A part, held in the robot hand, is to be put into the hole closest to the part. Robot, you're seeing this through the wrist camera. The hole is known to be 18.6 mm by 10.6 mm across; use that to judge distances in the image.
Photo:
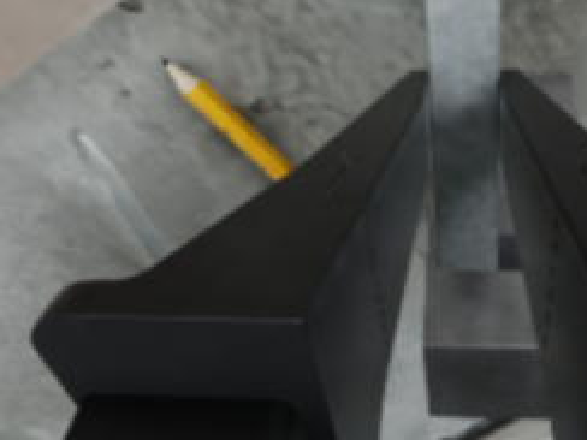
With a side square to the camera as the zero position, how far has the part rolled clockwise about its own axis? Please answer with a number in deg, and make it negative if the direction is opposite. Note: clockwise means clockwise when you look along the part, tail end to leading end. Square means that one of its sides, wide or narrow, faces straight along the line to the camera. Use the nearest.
3
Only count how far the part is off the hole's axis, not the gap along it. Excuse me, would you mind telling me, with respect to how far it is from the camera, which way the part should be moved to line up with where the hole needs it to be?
Farther from the camera
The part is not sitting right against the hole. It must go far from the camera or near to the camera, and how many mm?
Far from the camera, by 6.4 mm.
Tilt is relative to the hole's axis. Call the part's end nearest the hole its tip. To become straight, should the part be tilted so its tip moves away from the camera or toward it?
It should be tilted so its tip moves away from the camera.
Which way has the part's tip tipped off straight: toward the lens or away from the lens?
Toward the lens, by 6°.
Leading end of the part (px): (468, 262)
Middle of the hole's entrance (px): (489, 251)
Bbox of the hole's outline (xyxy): [451, 234, 528, 270]
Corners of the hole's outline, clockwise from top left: (452, 234), (525, 234), (528, 270), (451, 270)
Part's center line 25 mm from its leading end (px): (466, 182)
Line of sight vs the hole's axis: 36 degrees
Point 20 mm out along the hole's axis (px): (489, 197)
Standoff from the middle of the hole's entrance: 4.6 mm
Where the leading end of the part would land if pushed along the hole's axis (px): (468, 273)
